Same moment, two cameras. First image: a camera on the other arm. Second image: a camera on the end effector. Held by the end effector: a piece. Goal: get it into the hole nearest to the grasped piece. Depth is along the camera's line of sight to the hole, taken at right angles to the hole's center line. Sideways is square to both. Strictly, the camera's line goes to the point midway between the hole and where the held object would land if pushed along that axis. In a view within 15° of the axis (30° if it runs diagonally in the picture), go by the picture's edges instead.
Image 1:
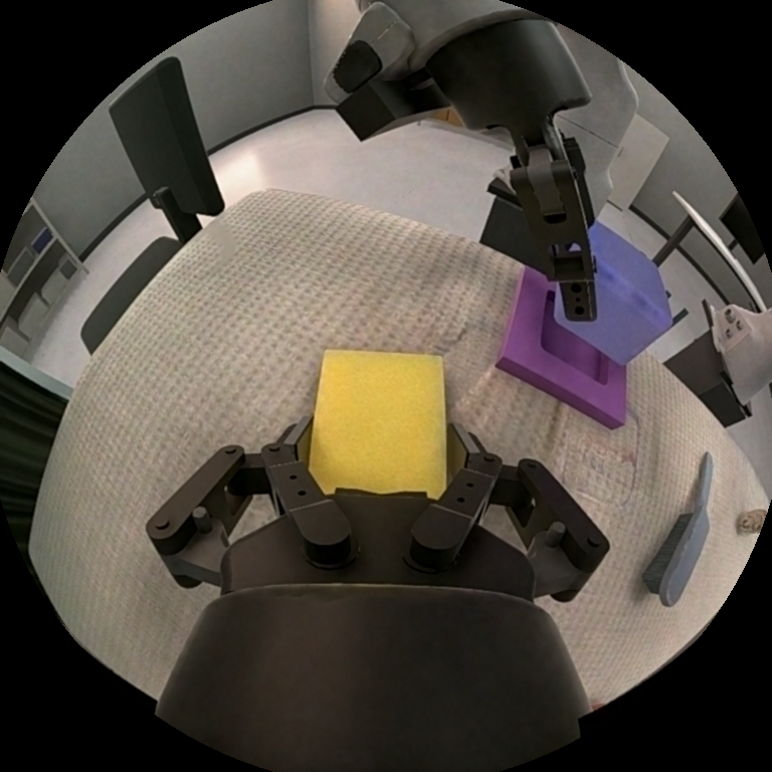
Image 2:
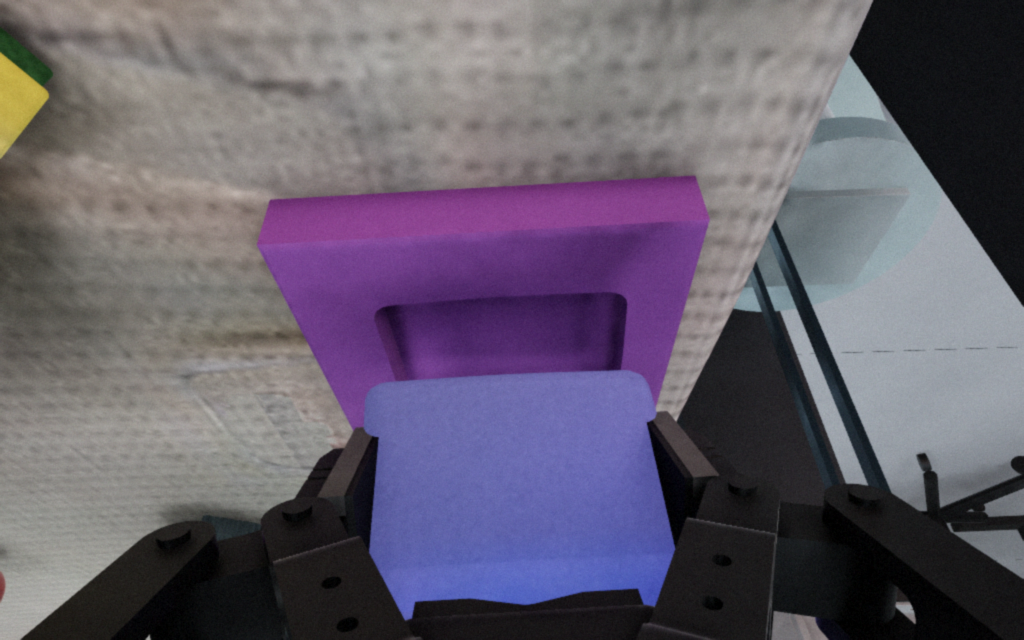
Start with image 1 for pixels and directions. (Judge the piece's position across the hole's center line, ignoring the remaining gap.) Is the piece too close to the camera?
Yes.
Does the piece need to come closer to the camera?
No.
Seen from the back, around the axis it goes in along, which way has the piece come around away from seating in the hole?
Clockwise
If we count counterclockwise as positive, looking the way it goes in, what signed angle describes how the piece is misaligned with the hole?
-2°
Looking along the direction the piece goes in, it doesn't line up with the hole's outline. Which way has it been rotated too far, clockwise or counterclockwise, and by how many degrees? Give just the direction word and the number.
clockwise 2
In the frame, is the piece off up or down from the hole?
up
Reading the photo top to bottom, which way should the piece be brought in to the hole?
Toward the bottom
